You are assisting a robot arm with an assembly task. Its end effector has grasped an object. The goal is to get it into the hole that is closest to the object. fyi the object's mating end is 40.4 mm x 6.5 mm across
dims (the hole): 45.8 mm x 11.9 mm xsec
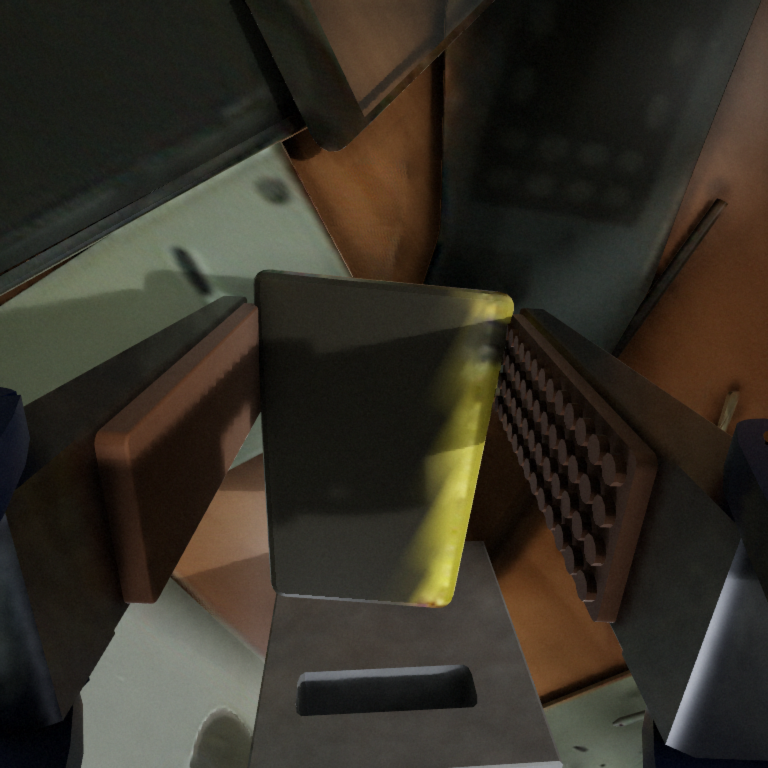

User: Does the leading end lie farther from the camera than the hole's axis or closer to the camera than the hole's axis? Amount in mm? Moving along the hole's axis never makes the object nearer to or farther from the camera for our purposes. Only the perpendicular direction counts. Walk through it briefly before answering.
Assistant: Leading end at (362, 596), hole at (386, 689)
Gap along the axis ≈ 39.3 mm
Pushed straight in, it lands at (363, 719)
Its miss has a component of 29.7 px closer to the camera
Scale that way ≈ 3.86 px/mm
Offset = 29.7 / 3.86 = 7.7 mm
So: 7.7 mm closer
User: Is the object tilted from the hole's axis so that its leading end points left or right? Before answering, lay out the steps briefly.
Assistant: Leading end at (362, 596)
50 mm back along its center line: (379, 366)
If it were straight, that would be at (360, 379)
The difference has a component of 18.3 px right
At about 5.48 px/mm, that's 18.3 / 5.48 = 3.3 mm
Its tail end leans asin(3.3 / 50) = 4° that way, so its leading end points left
So: left
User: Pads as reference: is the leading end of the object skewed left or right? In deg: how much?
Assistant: 2 degrees left
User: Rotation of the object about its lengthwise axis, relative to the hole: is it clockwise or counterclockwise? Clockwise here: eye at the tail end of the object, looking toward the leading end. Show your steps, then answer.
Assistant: Across its leading end, its midline runs from (275, 590) to (448, 602)
Matched to the hole, that would run from (274, 594) to (447, 598)
So it's rolled about 4° clockwise
So: clockwise
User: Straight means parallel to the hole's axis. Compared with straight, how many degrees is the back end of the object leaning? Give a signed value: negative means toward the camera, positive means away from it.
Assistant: +10°
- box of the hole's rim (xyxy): [293, 664, 479, 717]
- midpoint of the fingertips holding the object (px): (381, 356)
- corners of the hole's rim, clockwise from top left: (298, 672), (469, 664), (479, 706), (293, 717)
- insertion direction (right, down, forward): [-0.01, 0.92, 0.39]
